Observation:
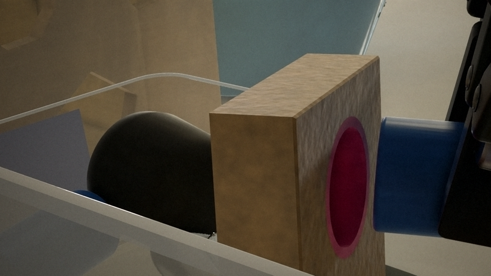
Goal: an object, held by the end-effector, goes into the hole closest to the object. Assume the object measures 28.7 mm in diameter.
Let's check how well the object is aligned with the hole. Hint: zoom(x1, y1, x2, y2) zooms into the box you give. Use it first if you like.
zoom(230, 26, 480, 276)
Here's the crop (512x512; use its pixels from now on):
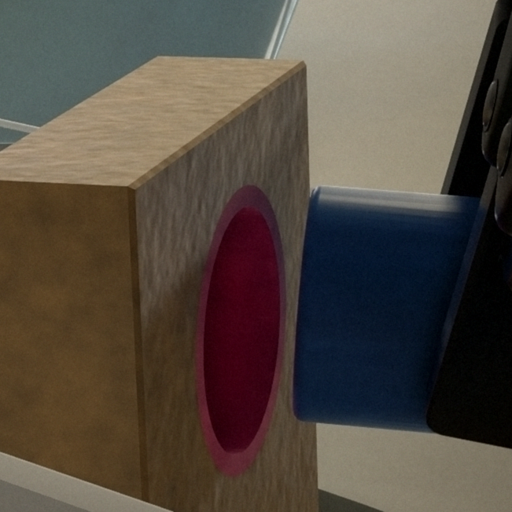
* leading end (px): (302, 302)
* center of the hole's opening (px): (243, 330)
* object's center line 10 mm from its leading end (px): (385, 309)
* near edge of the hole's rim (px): (204, 328)
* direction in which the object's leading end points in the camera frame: [-0.99, -0.08, 0.15]
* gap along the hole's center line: 5.9 mm
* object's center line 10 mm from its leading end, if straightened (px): (382, 307)
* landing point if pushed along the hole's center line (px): (255, 299)
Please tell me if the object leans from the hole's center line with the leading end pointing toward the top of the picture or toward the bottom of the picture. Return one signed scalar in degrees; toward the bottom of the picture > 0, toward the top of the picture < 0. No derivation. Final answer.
-1
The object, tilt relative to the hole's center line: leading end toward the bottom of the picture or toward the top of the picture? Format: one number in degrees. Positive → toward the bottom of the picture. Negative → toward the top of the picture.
-1
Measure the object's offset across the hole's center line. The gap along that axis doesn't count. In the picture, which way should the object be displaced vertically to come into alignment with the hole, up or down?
Down
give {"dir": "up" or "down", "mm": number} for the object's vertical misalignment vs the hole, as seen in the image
{"dir": "up", "mm": 3.9}
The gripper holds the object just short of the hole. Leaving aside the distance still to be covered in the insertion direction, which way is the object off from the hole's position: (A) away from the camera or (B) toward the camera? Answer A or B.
A
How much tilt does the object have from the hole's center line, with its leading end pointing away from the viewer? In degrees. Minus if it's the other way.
-14
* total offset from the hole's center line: 5.7 mm
